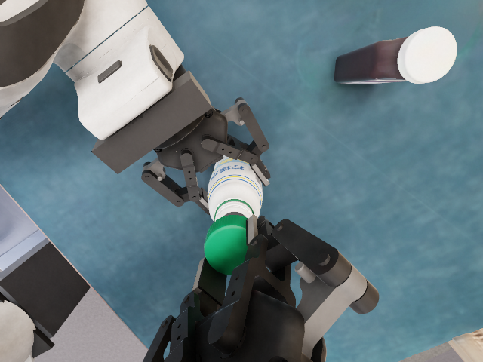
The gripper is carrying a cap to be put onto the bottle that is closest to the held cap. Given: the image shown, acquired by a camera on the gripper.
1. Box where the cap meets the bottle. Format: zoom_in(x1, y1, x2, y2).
zoom_in(180, 160, 310, 290)
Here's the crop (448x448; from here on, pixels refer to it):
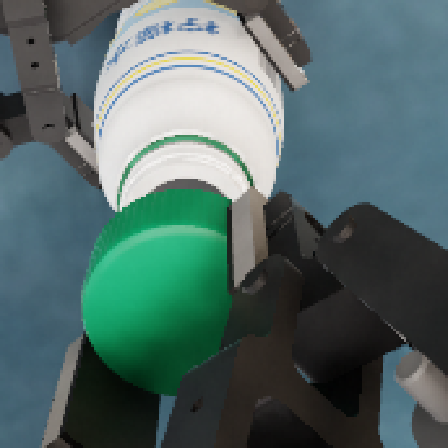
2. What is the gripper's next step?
Tilt the cap's back end 2 degrees to the right, pivoting on its leading end. Move the cap 6.5 mm away from the viewer. Then push it straight on.
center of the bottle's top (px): [186, 224]
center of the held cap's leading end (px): [184, 273]
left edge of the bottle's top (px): [119, 222]
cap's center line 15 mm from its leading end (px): [181, 309]
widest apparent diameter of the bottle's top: 132 px
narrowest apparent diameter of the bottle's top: 118 px
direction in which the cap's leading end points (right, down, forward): [0.03, -0.30, 0.95]
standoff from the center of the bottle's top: 37.7 mm
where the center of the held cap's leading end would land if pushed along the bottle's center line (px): [186, 201]
